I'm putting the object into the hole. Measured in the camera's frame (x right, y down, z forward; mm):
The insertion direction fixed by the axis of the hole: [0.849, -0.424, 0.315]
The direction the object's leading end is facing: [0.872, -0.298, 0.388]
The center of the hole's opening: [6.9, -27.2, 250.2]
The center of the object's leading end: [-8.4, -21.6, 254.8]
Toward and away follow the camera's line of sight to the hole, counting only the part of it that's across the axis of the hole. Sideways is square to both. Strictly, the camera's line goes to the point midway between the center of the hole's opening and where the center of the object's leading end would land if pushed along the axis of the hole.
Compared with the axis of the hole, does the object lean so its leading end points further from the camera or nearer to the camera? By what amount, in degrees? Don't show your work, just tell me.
further, 3.9°
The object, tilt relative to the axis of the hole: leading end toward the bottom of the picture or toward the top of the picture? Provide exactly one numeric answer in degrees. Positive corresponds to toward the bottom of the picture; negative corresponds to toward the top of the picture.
7.5
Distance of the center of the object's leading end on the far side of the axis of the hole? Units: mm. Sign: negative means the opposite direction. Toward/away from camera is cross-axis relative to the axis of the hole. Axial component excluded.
9.6
